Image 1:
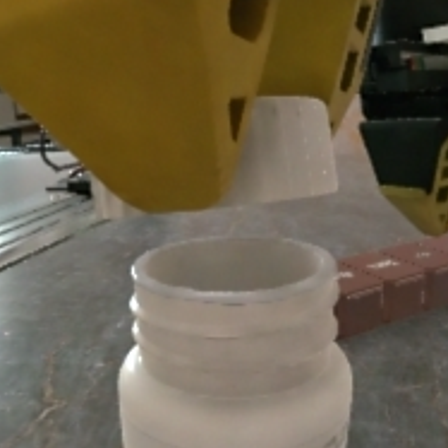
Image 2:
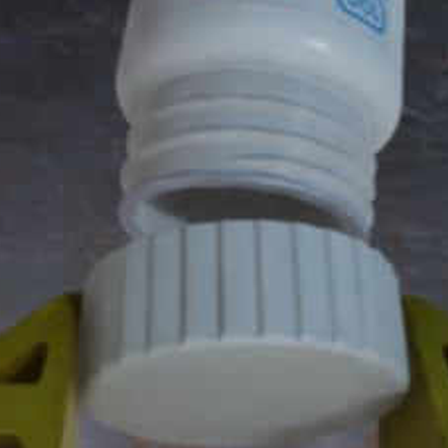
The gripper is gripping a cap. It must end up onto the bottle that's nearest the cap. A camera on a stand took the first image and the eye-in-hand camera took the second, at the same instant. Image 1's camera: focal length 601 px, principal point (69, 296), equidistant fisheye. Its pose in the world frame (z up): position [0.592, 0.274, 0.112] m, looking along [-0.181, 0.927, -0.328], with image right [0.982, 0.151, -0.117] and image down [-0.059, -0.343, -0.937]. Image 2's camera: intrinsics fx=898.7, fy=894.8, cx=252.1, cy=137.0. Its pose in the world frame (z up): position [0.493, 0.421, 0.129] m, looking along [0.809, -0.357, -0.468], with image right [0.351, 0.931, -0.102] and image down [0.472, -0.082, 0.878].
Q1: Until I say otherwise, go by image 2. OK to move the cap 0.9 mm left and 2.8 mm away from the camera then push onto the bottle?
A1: Not yet. Swing the cap's back end 7 degrees left and 7 degrees away from the camera, pivoting on its leading end. Then make that move, and slide it straight on.
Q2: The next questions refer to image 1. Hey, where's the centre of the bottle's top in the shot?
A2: (233, 260)
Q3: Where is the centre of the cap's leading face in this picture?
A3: (216, 202)
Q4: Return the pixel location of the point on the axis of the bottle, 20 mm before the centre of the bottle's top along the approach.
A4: (226, 143)
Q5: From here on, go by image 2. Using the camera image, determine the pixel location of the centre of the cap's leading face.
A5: (241, 294)
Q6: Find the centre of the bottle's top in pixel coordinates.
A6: (242, 233)
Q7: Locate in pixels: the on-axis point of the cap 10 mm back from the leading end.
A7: (243, 366)
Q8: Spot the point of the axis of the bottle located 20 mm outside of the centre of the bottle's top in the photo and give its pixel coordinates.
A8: (225, 373)
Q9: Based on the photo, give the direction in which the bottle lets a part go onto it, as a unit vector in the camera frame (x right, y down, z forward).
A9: [0.10, -0.88, 0.47]
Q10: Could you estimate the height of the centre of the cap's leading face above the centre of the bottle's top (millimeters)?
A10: 9.9 mm
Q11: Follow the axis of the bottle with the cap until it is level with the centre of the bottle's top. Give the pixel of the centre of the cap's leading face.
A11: (249, 226)
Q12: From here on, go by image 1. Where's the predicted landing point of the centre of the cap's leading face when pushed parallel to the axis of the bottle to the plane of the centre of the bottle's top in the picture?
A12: (219, 258)
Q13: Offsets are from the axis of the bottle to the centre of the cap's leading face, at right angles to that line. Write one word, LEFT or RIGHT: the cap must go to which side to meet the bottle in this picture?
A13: RIGHT
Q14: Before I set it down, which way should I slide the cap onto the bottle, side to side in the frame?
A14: Right
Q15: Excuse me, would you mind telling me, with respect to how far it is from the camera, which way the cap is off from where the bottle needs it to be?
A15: Too far from the camera
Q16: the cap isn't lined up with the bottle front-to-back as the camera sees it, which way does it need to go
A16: forward, toward the camera
